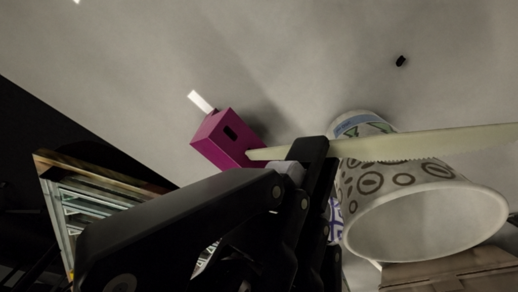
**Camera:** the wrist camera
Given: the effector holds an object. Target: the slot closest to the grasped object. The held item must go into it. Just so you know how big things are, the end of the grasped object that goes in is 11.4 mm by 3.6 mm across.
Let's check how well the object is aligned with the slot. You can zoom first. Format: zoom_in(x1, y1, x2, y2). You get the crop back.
zoom_in(210, 100, 310, 200)
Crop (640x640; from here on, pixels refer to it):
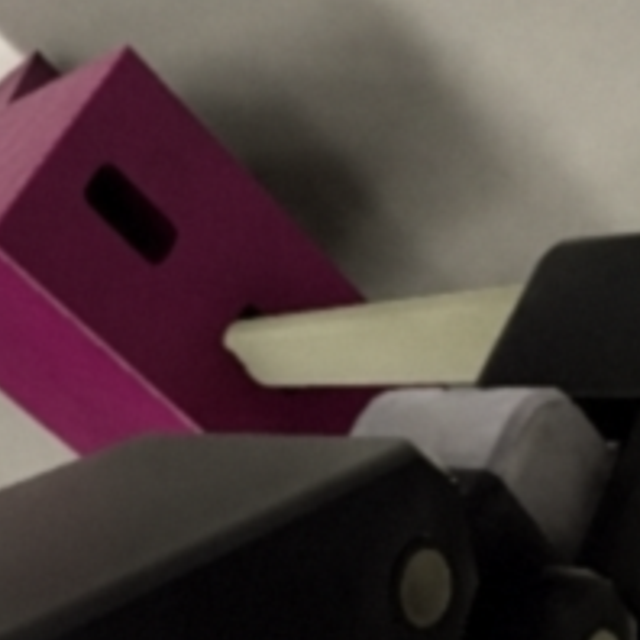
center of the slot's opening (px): (270,351)
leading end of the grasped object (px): (243,354)
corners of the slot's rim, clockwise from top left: (247,298), (313,364), (293,402), (226,337)
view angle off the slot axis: 42 deg
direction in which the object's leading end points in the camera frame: [-0.69, 0.08, 0.72]

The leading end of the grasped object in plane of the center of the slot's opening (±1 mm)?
yes
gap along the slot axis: 0.3 mm
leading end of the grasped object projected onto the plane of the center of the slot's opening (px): (241,354)
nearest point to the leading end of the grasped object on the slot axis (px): (272,351)
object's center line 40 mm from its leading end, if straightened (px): (466,317)

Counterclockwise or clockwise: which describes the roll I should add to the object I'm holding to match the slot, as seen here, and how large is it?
Counterclockwise, 5°.

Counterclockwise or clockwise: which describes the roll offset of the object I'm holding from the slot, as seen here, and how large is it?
Clockwise, 5°.

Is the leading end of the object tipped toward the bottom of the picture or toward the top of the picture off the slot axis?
up

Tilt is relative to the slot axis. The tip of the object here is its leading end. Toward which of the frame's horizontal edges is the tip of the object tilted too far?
Toward the top edge

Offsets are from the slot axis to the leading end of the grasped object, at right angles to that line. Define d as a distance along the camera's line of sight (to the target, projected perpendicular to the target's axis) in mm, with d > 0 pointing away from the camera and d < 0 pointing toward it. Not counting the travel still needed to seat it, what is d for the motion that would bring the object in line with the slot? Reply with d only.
5.4

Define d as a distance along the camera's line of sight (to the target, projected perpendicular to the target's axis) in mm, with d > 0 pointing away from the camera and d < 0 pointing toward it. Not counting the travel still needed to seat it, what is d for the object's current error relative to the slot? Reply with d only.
-5.4
